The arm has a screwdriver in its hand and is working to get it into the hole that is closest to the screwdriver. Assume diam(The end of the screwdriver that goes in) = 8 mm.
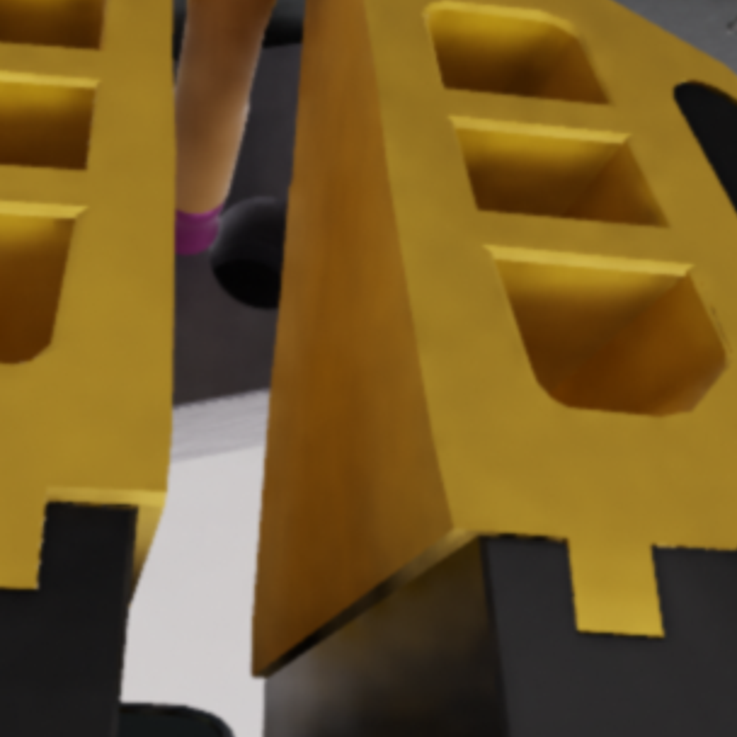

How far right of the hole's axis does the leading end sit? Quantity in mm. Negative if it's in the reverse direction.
-10.0
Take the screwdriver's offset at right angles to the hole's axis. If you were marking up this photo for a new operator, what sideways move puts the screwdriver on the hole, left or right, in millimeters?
Right, 10.0 mm
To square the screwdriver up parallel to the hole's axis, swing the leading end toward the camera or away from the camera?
Away
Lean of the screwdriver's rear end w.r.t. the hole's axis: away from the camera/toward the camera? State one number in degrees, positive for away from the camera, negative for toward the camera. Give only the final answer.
+13
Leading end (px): [184, 227]
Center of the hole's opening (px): [266, 251]
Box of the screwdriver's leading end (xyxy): [151, 199, 217, 257]
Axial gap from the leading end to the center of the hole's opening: 1.6 mm
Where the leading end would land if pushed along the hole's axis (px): [183, 231]
